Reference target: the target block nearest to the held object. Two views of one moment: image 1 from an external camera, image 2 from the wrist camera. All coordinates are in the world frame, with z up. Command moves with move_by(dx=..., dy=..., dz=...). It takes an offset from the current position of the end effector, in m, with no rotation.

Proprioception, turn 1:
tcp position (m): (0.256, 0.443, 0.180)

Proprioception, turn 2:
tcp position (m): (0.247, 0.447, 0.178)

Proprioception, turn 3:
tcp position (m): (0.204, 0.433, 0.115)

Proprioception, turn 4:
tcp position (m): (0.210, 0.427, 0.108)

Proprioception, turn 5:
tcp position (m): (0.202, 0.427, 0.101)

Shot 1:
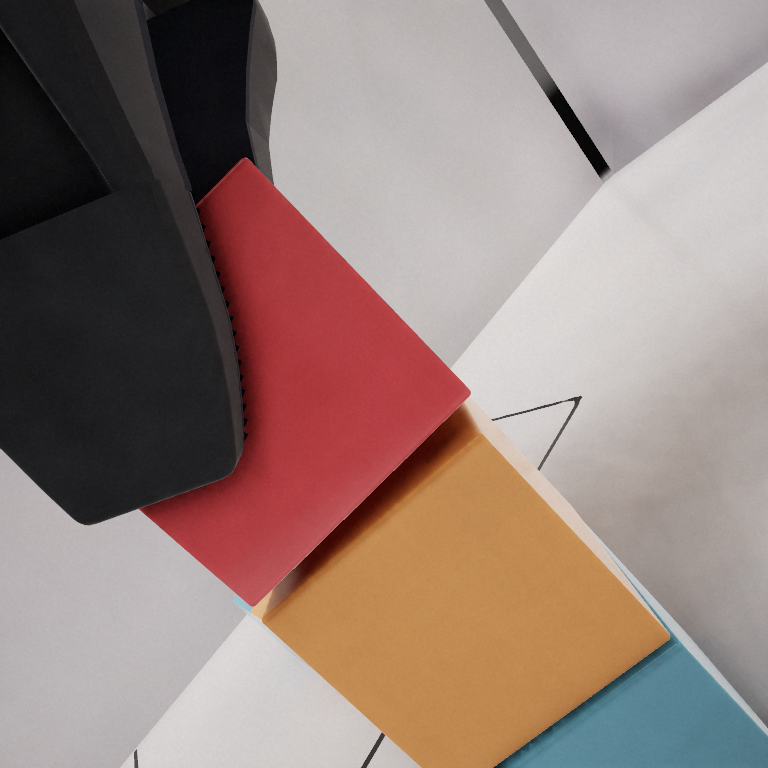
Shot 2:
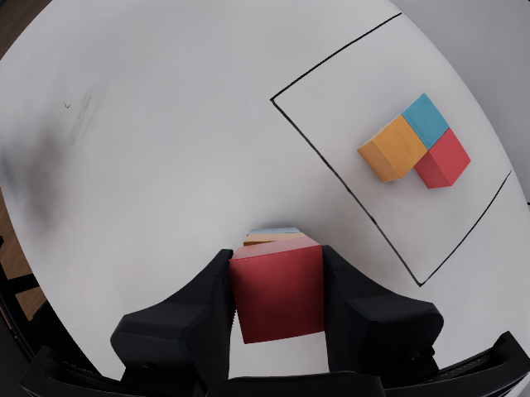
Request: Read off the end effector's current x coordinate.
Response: 0.202 m
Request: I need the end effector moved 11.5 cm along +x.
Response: move_by(dx=0.115, dy=0.000, dz=0.000)
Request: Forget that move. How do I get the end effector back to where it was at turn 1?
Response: move_by(dx=0.054, dy=0.016, dz=0.079)
